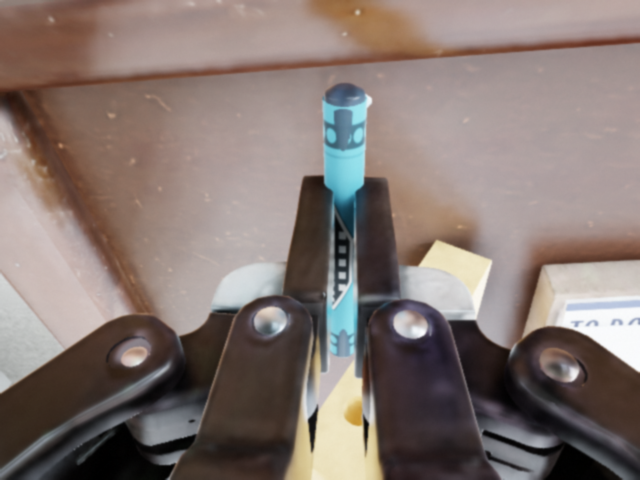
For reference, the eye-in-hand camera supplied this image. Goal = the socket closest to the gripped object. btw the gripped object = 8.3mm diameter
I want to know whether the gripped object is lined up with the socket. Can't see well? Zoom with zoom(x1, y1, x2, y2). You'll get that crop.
zoom(260, 210, 490, 440)
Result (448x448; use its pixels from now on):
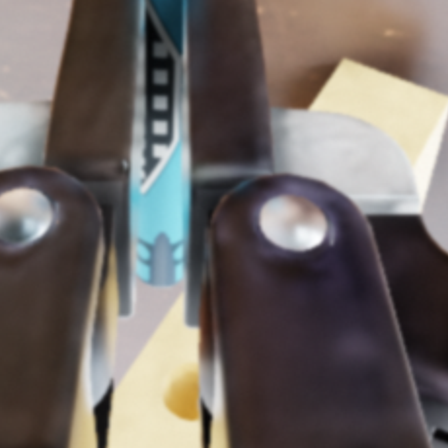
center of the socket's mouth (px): (191, 391)
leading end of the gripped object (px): (161, 272)
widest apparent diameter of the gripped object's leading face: 52 px
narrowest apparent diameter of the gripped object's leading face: 42 px
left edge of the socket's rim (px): (160, 390)
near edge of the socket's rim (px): (192, 420)
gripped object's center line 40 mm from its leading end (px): (162, 60)
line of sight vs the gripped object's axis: 38°
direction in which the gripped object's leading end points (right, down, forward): [0.02, 0.78, 0.63]
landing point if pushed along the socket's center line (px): (165, 371)
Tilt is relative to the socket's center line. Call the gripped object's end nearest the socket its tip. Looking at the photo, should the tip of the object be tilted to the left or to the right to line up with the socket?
To the right.
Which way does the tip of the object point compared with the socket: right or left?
Left
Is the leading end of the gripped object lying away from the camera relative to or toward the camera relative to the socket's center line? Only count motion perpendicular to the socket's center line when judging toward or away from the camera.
away
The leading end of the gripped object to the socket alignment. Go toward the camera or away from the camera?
toward
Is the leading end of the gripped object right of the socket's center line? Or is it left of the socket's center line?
left
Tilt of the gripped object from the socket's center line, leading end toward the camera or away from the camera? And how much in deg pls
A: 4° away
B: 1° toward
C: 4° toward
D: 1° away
C
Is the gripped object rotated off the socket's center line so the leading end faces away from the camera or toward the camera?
toward
